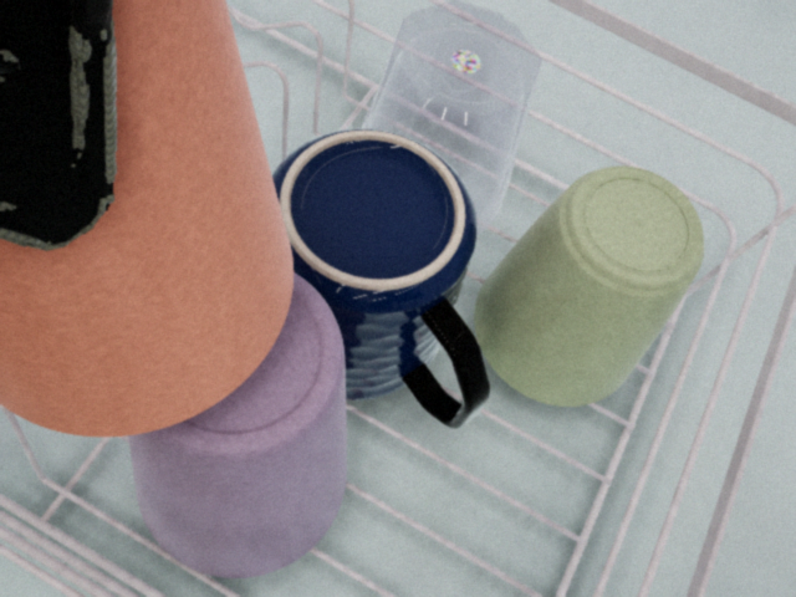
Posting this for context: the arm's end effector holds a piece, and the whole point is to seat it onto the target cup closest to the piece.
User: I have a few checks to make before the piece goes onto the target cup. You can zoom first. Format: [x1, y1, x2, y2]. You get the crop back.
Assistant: [0, 80, 480, 560]
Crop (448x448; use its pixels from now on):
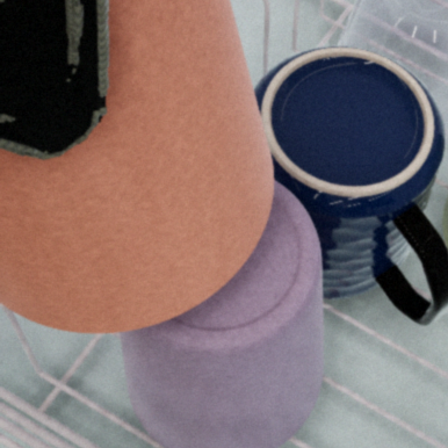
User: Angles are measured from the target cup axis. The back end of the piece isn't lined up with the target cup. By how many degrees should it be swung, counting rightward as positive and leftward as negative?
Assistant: +4°
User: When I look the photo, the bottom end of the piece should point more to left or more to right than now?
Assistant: left
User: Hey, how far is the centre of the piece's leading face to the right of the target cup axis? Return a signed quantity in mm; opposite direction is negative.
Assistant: -23.8
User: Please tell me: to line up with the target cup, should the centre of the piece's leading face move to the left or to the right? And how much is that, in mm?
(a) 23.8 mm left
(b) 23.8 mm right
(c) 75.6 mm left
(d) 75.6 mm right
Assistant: b
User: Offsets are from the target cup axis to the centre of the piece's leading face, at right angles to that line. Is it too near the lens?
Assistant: No
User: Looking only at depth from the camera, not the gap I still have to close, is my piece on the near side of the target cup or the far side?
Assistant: It's on the far side.
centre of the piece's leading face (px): (119, 184)
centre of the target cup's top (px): (219, 250)
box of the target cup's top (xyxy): [115, 164, 318, 348]
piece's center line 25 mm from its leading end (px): (96, 138)
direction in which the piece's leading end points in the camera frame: [-0.07, 0.44, 0.89]
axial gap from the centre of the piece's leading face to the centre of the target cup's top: 13.1 mm
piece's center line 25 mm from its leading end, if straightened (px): (104, 138)
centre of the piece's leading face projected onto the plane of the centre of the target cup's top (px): (125, 205)
